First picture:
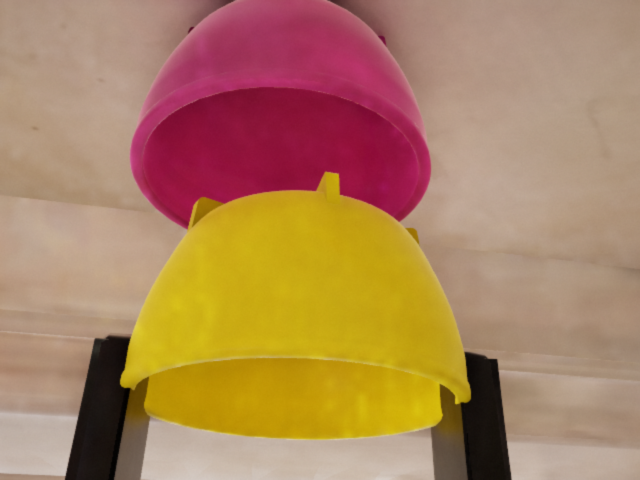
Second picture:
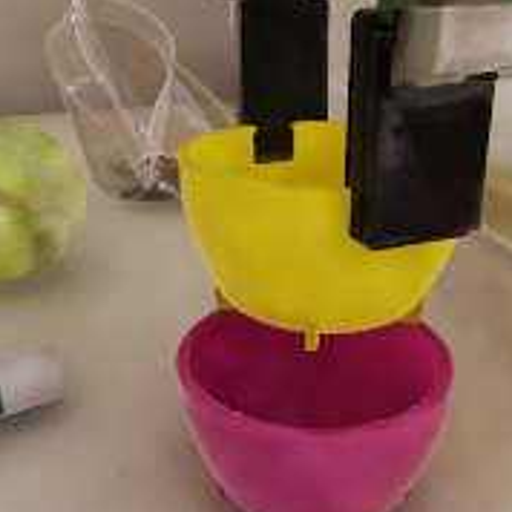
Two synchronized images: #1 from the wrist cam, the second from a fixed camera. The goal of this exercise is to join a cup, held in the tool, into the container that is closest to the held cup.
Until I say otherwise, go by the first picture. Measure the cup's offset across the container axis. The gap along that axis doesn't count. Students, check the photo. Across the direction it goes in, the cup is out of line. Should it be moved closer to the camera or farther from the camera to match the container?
Closer

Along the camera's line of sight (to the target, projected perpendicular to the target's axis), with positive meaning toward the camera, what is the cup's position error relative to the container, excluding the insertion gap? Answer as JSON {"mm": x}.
{"mm": -3.6}

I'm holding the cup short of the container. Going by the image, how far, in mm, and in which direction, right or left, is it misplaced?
4.5 mm, right

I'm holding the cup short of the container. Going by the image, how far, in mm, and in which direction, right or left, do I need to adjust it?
4.5 mm, left
